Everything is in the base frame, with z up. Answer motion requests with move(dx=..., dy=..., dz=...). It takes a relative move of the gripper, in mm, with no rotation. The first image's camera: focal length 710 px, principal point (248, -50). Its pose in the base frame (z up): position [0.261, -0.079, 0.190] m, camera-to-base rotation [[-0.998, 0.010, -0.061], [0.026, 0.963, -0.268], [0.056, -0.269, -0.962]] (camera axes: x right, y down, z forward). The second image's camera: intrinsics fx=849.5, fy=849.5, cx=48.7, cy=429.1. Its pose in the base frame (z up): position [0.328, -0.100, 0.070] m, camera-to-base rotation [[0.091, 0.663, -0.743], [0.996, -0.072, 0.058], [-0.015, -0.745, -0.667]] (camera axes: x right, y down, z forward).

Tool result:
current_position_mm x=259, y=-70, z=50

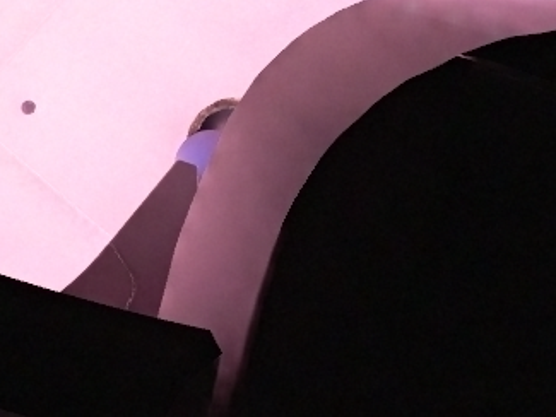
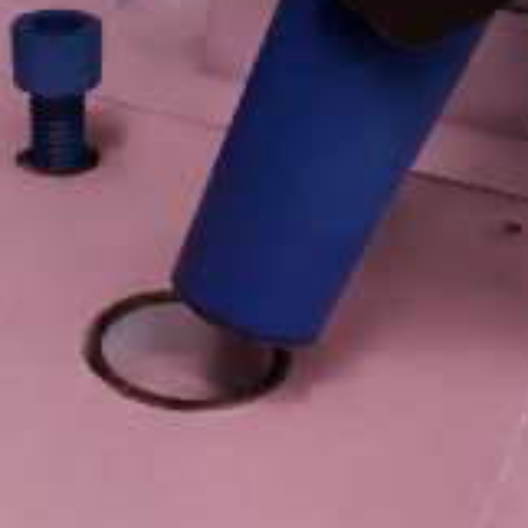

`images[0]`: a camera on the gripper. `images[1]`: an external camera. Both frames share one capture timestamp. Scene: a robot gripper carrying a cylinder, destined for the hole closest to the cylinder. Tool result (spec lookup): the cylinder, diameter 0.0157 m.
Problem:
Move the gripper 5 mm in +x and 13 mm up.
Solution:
move(dx=5, dy=0, dz=13)
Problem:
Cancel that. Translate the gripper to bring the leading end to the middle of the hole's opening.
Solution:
move(dx=-6, dy=-4, dz=-9)
